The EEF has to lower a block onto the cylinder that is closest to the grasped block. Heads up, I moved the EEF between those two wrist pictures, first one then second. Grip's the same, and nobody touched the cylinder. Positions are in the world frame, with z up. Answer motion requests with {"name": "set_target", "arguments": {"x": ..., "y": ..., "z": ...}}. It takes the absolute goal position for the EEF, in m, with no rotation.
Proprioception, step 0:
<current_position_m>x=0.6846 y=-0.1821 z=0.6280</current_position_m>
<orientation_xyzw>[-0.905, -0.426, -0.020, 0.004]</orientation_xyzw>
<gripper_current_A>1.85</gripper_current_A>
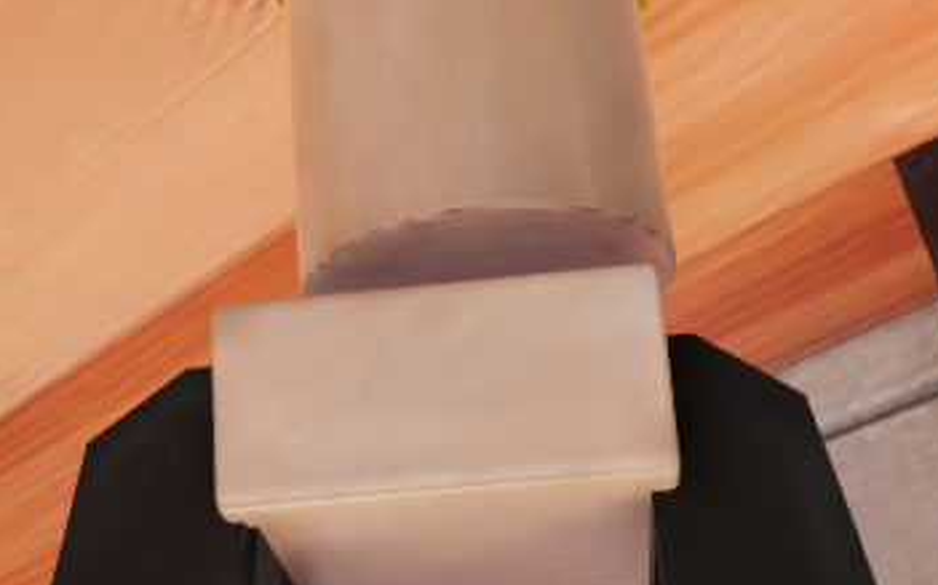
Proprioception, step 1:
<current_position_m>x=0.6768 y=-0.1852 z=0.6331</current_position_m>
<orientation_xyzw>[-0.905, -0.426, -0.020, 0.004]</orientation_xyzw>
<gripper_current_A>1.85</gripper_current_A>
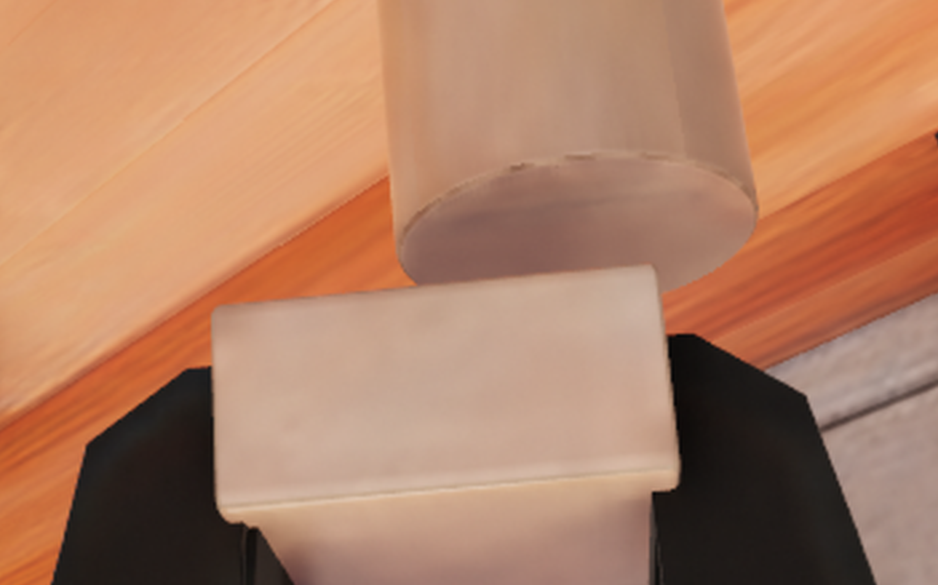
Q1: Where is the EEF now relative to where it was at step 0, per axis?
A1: x=-0.0078 y=-0.0031 z=0.0051
